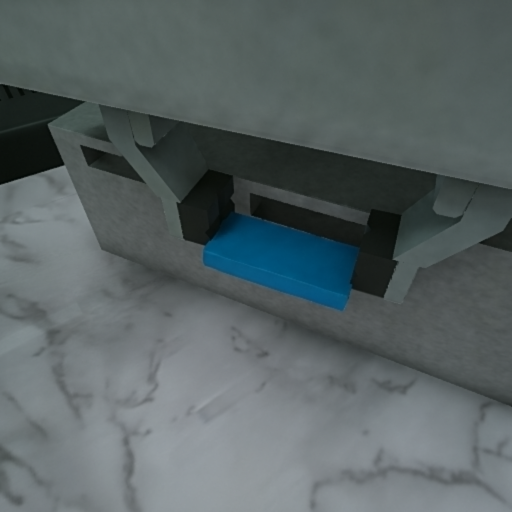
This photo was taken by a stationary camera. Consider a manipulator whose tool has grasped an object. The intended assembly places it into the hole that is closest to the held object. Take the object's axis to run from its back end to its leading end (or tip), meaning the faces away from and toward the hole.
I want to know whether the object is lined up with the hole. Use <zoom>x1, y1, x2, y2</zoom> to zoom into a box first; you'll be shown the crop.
<zoom>190, 60, 450, 320</zoom>
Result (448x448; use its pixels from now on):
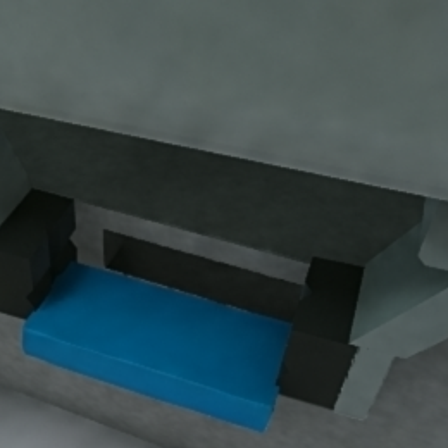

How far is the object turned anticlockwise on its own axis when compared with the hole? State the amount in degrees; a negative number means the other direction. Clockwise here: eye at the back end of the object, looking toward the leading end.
-2

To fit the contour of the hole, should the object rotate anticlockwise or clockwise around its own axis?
anticlockwise

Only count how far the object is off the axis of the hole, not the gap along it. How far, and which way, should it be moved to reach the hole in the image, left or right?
3.1 mm right

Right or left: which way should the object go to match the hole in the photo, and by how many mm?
Right, 3.1 mm

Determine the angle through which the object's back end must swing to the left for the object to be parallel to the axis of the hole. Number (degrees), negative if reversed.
3

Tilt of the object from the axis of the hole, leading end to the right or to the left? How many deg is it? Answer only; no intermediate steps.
left, 3°

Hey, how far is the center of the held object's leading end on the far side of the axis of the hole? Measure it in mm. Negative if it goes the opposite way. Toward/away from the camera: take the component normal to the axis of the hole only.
-2.8

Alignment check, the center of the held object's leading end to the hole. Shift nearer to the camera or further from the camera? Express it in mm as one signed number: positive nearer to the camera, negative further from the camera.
-2.8

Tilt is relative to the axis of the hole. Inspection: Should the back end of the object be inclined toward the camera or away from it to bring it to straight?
The back end should be inclined 2° away from the camera.

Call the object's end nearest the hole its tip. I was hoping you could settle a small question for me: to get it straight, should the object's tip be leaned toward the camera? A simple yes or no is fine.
Yes
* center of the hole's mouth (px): (209, 279)
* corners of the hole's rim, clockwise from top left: (102, 228), (334, 294), (321, 333), (103, 267)
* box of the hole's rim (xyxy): [102, 228, 334, 333]
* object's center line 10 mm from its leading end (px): (158, 340)
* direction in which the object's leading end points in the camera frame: [0.37, -0.66, 0.65]
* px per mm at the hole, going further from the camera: 3.7
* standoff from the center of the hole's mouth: 12.9 mm
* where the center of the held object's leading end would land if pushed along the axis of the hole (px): (201, 262)
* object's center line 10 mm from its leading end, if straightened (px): (155, 340)
